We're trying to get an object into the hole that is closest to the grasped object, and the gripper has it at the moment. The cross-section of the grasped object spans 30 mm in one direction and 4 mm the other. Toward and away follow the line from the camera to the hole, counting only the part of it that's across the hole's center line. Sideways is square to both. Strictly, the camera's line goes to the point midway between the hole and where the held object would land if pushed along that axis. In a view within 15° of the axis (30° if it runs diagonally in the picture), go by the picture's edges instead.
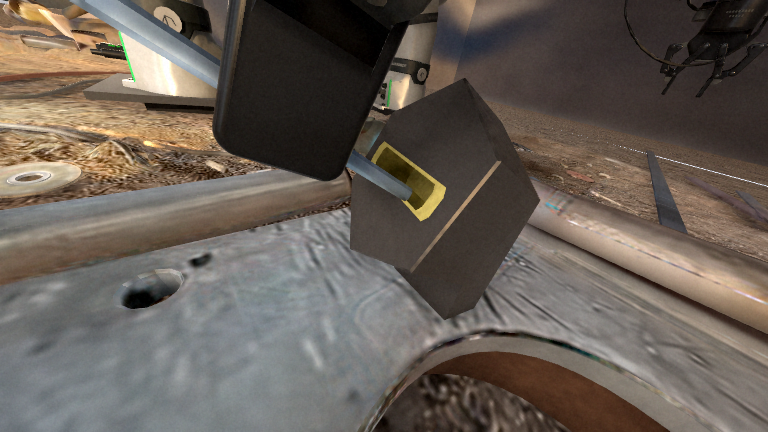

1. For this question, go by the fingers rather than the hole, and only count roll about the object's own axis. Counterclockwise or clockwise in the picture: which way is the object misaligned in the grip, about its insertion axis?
counterclockwise
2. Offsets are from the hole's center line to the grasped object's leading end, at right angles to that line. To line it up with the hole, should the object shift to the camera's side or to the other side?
the camera's side
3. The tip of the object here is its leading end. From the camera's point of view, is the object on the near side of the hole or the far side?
The far side.
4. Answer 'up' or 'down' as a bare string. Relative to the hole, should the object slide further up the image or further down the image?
up
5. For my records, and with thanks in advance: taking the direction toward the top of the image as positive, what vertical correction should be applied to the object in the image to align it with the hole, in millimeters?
+4.6 mm
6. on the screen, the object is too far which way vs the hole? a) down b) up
a
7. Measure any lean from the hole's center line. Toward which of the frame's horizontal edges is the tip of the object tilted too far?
Toward the bottom edge
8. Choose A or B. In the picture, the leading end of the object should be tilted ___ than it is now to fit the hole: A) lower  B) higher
B
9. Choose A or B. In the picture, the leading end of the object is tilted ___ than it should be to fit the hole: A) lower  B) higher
A
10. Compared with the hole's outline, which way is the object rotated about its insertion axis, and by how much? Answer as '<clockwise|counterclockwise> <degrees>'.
counterclockwise 10.8
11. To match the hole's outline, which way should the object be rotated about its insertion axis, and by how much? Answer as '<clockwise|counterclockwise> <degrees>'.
clockwise 10.8
